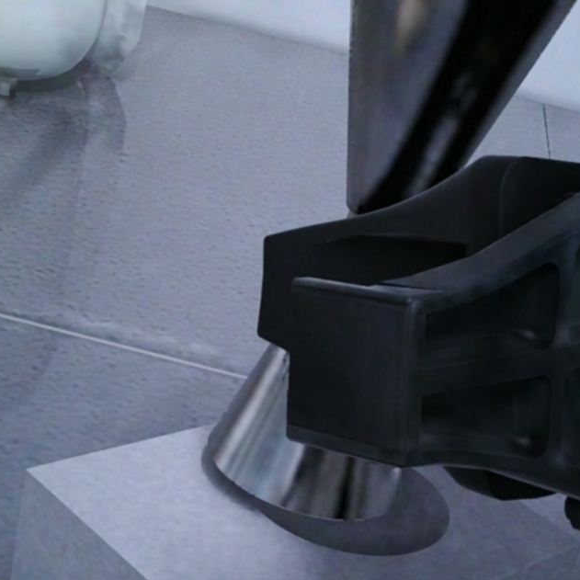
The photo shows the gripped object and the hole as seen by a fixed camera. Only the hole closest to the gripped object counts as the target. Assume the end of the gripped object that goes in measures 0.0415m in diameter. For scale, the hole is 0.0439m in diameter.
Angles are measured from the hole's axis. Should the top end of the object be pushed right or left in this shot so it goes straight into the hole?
Left.
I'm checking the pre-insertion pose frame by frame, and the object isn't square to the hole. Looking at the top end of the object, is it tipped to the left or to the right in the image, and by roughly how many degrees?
To the right, about 4°
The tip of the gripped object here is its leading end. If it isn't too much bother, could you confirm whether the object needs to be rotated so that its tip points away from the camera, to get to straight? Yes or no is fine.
Yes
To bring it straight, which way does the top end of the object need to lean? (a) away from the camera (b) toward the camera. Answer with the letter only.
b
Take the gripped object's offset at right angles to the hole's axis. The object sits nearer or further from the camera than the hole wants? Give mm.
Further, 1 mm.
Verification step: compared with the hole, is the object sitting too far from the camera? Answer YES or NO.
YES
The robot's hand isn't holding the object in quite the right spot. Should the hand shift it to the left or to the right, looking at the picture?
It should shift it to the right.
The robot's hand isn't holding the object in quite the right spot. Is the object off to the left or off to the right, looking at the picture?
It's off to the left.
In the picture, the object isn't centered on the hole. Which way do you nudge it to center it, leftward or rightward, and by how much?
Rightward, 10 mm
